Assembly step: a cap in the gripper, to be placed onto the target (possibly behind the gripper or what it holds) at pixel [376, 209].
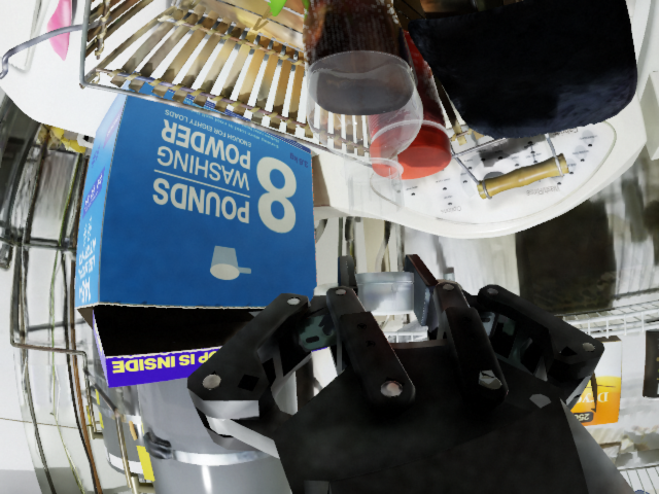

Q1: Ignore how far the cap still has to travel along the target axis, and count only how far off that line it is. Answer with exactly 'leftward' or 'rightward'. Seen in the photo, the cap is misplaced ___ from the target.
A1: rightward
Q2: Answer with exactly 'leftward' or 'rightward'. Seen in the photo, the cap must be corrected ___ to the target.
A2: leftward
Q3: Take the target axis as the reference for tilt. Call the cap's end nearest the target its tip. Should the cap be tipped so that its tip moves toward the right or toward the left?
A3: Its tip should move toward the left.
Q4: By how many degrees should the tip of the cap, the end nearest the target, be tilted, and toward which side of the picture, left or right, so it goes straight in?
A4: 2° to the left
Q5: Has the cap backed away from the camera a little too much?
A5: Yes
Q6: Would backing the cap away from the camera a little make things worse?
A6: Yes
